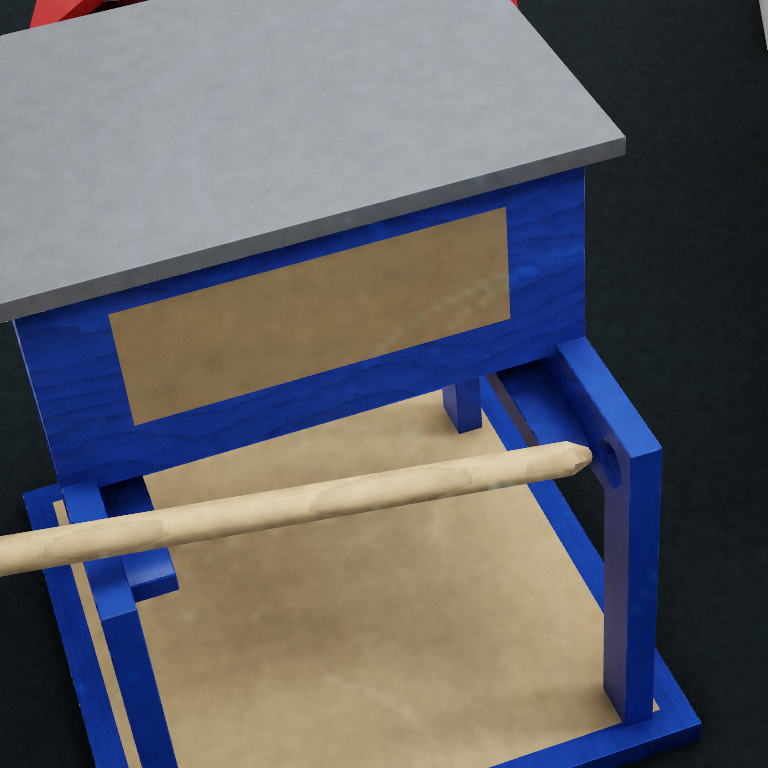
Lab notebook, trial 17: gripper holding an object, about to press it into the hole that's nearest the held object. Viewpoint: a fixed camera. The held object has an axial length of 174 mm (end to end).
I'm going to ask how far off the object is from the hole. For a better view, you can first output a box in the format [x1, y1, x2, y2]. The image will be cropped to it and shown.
[480, 330, 670, 520]
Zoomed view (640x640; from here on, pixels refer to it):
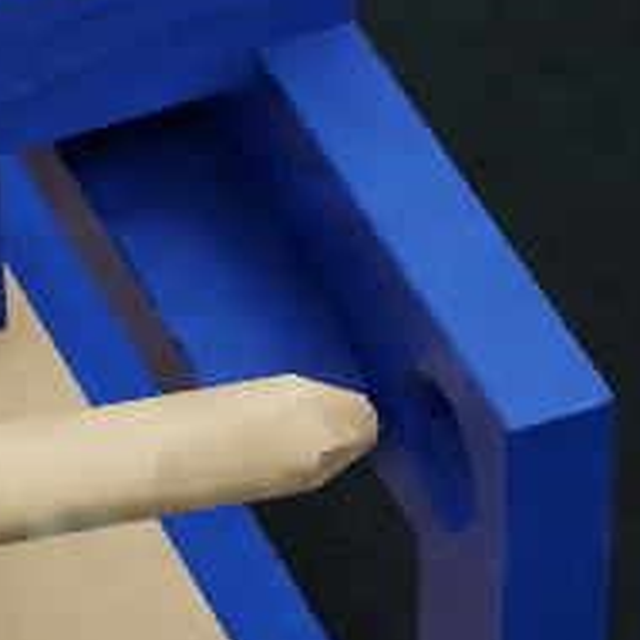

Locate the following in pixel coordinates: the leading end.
x=368, y=421

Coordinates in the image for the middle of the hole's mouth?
x=439, y=448

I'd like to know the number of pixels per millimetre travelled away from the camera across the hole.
4.3

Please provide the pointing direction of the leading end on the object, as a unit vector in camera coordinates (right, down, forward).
[0.93, -0.14, 0.35]

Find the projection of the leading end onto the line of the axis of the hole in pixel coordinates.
x=397, y=461

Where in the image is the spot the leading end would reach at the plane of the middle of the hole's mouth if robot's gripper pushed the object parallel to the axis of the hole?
x=410, y=407

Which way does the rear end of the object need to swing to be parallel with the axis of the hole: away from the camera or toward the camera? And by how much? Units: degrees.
11° away

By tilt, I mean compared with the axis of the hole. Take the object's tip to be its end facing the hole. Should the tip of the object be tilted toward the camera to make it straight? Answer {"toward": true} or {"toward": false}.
{"toward": true}

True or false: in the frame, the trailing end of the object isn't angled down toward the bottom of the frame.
True

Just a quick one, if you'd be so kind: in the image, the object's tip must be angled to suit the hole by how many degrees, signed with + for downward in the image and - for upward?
-7°

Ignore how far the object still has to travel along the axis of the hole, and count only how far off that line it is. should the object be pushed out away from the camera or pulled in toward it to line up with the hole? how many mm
pulled in toward the camera, 3.5 mm

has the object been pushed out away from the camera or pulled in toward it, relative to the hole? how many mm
pushed out away from the camera, 3.5 mm
